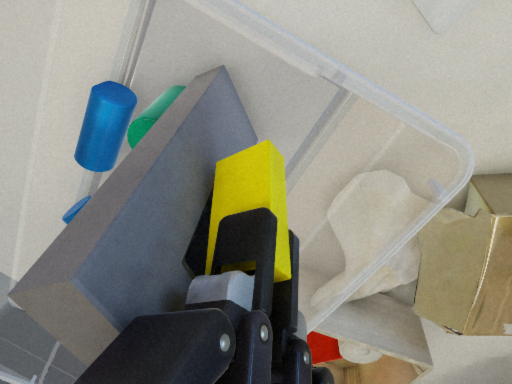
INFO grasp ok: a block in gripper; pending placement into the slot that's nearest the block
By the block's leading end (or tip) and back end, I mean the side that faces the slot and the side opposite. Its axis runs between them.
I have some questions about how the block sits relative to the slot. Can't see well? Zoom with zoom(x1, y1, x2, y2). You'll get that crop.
zoom(90, 144, 330, 384)
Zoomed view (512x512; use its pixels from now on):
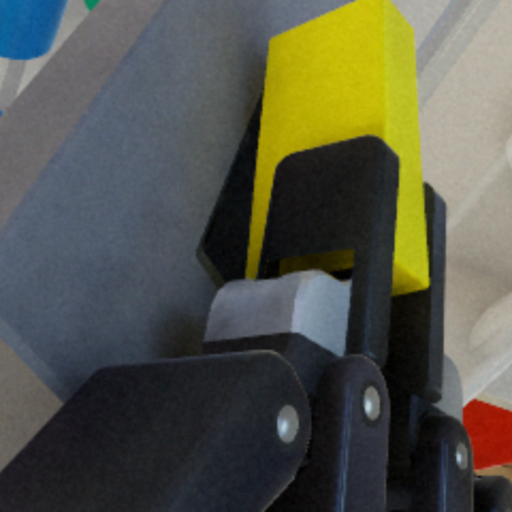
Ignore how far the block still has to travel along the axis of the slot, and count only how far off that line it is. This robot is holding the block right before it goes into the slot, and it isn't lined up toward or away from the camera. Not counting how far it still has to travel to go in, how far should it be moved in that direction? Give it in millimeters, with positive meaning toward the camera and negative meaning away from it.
-7.0 mm
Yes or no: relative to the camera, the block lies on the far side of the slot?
No
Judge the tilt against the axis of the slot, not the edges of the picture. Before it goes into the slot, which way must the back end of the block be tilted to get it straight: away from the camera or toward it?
The back end must be tilted 6° away from the camera.
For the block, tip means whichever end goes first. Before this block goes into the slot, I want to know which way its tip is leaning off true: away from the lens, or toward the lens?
Away from the lens
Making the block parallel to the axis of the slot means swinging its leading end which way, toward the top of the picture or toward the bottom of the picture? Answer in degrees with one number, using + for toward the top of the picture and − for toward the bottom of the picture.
4
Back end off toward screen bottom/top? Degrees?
Toward screen top, 4°
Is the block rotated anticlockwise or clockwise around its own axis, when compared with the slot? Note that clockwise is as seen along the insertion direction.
Anticlockwise
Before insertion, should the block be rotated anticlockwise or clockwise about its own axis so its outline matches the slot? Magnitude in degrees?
Clockwise, 19 deg
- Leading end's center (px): (278,168)
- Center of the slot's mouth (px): (266,170)
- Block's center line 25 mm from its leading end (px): (386,130)
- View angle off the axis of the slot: 64 deg
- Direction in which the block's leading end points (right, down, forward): [-0.85, 0.32, 0.42]
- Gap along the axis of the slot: 6.1 mm
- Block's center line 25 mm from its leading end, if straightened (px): (394,138)
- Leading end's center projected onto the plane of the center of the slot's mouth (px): (251,174)
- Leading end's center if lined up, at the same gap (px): (292,163)
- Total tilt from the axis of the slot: 8 deg
